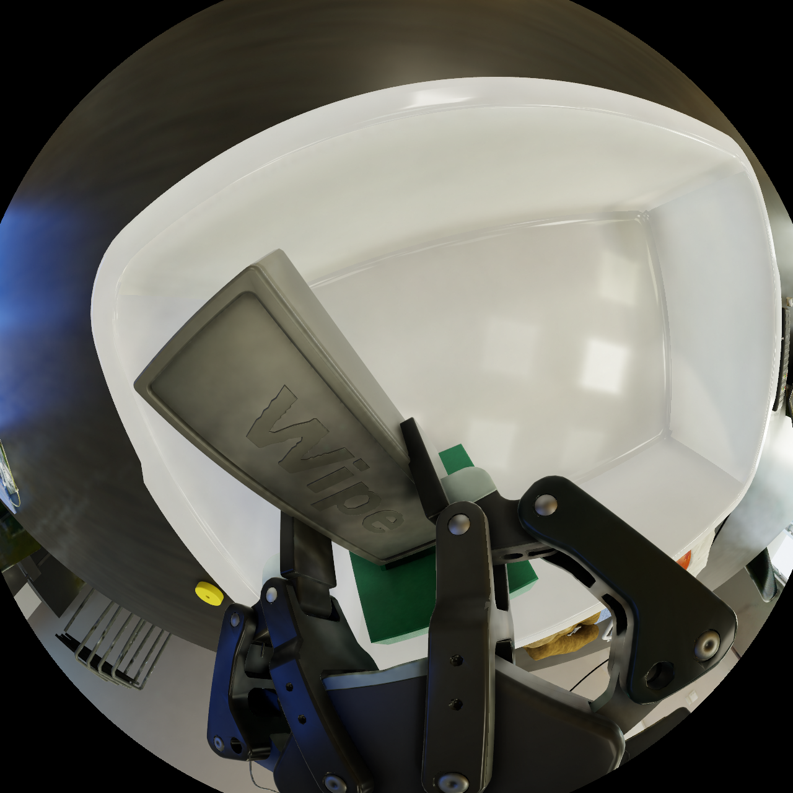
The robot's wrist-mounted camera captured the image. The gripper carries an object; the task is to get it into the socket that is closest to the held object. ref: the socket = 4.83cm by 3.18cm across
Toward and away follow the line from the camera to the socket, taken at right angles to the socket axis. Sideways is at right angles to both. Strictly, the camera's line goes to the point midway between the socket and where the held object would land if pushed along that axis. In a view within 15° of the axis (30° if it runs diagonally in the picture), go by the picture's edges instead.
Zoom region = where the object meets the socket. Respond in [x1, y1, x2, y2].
[70, 200, 560, 690]
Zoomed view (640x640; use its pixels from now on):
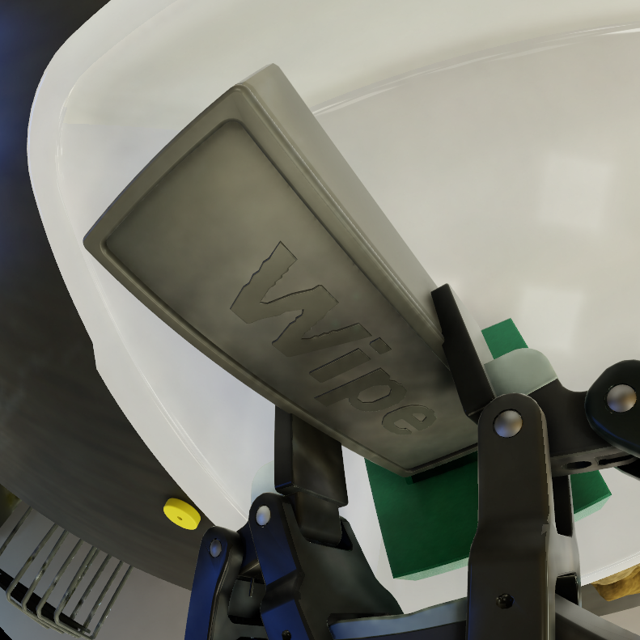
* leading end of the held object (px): (451, 423)
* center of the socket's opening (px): (455, 428)
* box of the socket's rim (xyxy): [388, 373, 530, 485]
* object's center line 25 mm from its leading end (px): (419, 395)
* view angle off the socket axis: 25°
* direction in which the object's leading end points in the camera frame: [0.47, 0.67, 0.58]
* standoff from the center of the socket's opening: 6.6 mm
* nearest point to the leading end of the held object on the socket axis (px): (452, 421)
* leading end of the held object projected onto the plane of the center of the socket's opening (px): (455, 429)
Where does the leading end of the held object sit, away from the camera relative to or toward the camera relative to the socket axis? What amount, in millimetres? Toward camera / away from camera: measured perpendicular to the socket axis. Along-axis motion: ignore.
0.4 mm toward
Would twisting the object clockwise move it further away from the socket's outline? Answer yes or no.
Yes
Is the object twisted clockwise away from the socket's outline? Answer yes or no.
Yes
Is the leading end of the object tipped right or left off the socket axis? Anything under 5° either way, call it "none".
right
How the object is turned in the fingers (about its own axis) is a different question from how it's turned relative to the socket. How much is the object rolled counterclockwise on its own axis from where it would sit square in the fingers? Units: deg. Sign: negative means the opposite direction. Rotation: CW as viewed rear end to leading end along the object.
-2
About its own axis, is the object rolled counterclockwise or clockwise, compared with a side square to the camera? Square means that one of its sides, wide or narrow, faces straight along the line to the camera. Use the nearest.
clockwise
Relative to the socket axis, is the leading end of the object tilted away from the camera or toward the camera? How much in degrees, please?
5° toward
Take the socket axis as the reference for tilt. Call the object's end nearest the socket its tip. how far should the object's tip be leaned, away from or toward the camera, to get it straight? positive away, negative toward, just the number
+5°
